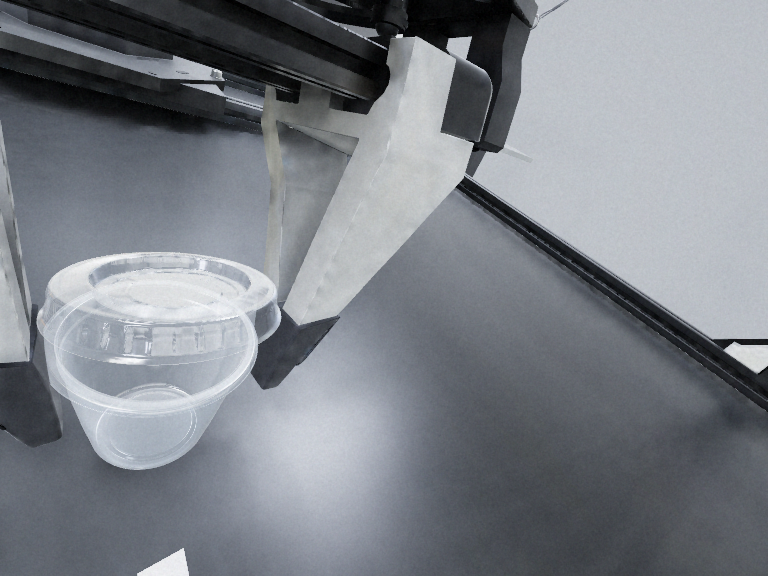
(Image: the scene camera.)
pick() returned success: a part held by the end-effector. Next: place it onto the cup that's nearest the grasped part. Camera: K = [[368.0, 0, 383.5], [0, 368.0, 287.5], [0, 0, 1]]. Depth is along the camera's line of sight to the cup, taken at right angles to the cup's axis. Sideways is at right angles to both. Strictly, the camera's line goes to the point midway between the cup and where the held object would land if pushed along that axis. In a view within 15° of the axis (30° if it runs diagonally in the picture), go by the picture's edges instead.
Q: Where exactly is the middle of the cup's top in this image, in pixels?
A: (163, 333)

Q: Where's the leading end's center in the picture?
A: (176, 309)

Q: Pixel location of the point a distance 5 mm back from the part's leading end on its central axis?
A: (176, 289)

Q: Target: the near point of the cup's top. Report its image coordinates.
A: (151, 413)

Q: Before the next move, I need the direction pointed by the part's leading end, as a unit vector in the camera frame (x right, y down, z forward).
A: [-0.20, 0.93, 0.31]

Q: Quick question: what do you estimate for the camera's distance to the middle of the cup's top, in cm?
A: 10.2 cm

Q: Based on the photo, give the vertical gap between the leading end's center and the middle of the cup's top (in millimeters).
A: 6.9 mm

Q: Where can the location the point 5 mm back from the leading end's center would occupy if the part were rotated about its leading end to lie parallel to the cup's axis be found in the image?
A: (178, 292)

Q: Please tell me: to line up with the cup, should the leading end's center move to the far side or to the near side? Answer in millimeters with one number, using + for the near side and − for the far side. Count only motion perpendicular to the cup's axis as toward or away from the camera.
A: +1.0

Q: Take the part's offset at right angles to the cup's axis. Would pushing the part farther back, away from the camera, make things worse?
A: Yes

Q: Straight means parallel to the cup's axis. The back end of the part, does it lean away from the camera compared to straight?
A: Yes

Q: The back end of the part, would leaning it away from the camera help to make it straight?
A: No

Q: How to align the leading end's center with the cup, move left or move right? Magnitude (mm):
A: left, 1.9 mm

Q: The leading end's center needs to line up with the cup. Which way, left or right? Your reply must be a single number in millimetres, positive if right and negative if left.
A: -1.9

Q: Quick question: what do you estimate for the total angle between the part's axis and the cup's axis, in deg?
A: 17°
